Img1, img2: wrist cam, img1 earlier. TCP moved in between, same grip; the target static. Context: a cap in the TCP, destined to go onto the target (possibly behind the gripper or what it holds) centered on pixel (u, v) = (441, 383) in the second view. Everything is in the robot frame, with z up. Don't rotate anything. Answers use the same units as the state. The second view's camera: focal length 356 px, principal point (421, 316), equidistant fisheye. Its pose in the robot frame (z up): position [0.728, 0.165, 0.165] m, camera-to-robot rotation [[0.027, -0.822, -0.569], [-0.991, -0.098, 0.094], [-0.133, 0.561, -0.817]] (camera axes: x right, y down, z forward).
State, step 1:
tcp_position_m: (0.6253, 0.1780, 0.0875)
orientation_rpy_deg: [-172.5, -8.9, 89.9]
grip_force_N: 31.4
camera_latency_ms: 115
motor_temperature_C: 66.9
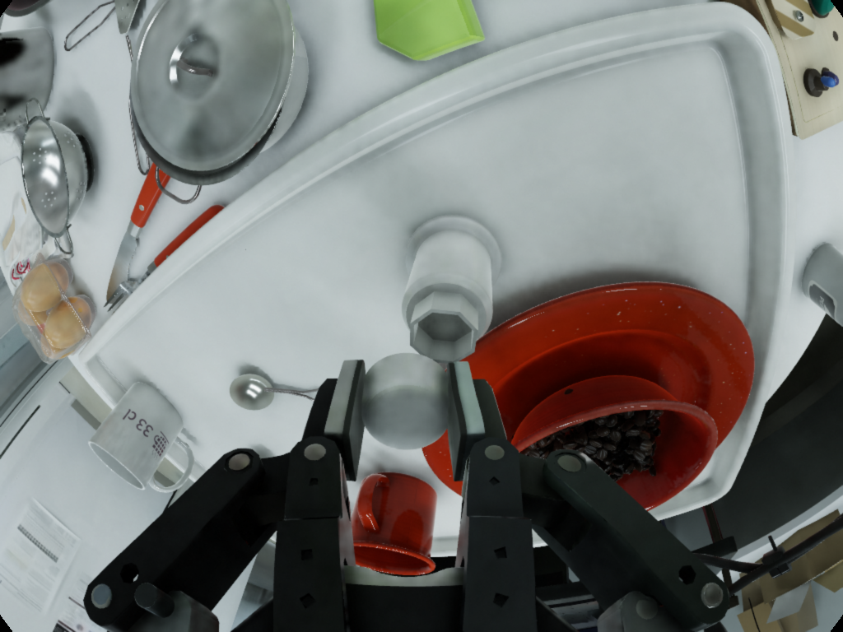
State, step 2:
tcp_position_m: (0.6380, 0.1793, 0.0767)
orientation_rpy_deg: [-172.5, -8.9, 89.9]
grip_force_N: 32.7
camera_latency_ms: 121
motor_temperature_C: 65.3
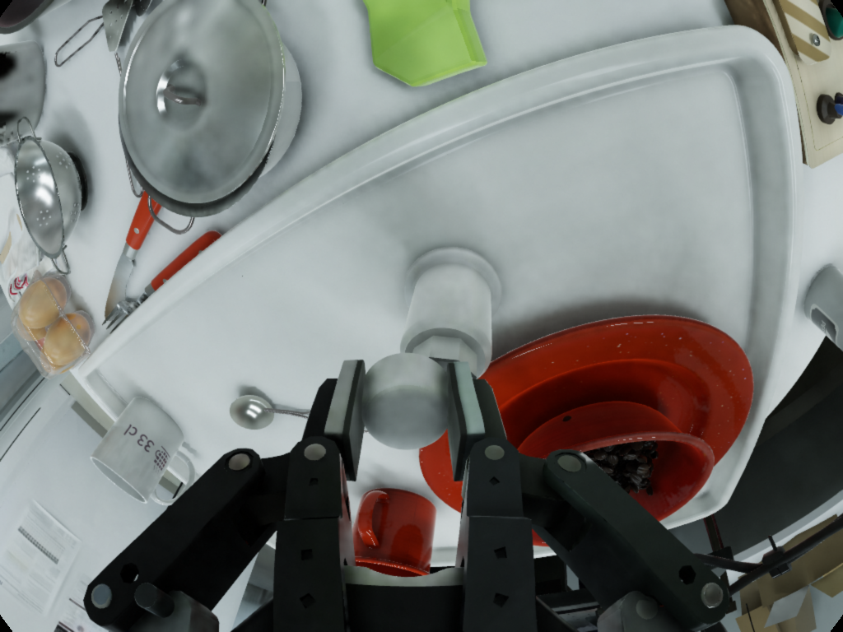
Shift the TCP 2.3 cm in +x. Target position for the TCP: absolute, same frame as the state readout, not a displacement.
(0.6610, 0.1793, 0.0767)

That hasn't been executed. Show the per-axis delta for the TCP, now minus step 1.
(0.0127, 0.0013, -0.0108)

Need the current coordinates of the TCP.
(0.6380, 0.1793, 0.0767)

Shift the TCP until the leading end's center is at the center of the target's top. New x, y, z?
(0.6383, 0.1674, 0.0705)
